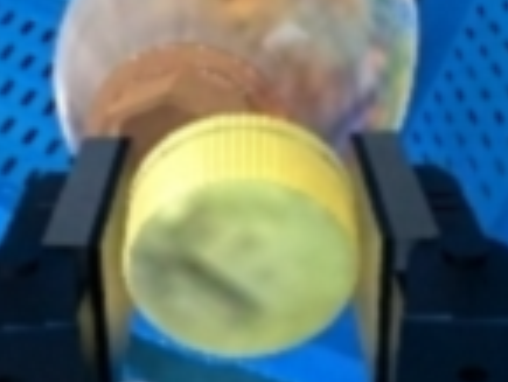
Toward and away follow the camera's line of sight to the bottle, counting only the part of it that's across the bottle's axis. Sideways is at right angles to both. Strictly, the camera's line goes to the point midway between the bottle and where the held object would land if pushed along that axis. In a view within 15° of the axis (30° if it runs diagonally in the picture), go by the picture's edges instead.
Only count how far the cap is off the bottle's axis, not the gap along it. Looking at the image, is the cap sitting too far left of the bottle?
No
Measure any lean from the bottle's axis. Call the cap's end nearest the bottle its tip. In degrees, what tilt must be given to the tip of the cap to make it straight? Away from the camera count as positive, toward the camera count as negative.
+6°
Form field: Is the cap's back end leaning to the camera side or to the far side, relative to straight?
The back end leans 6° to the far side.
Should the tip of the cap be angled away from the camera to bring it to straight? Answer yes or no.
yes
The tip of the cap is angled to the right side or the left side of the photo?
It is angled to the left side.
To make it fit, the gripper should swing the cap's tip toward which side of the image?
Right
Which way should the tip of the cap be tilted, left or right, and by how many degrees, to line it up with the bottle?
Right, 12 degrees
